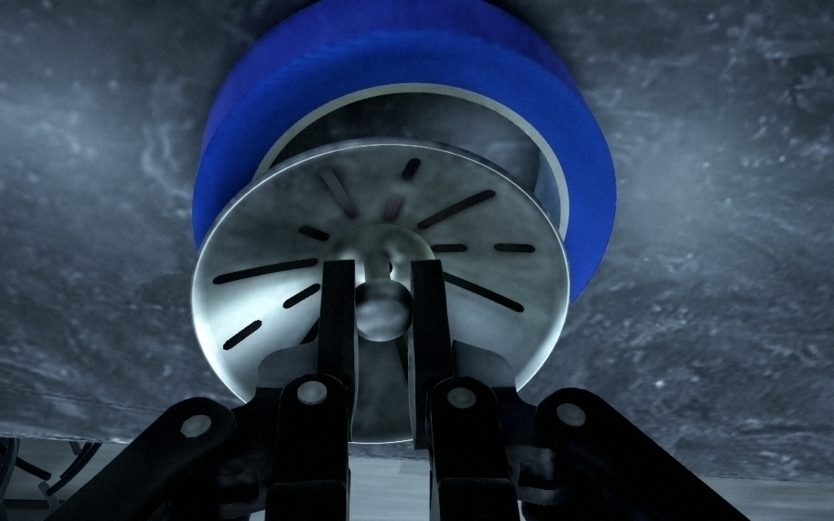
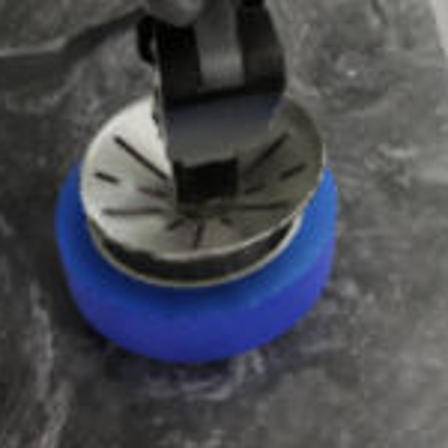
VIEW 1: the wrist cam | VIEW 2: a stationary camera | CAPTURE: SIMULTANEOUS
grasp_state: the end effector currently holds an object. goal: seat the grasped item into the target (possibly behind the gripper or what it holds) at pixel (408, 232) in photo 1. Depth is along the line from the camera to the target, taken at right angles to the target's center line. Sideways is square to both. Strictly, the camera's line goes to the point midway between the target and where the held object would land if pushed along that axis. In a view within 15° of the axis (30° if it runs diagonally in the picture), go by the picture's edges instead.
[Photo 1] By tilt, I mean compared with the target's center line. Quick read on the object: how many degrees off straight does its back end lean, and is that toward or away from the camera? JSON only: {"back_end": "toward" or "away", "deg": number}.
{"back_end": "toward", "deg": 4}
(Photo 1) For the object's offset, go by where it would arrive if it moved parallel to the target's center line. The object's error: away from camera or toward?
Away from the camera.
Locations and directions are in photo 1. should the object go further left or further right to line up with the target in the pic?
further right
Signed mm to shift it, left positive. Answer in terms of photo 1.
-8 mm
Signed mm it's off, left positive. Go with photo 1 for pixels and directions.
8 mm
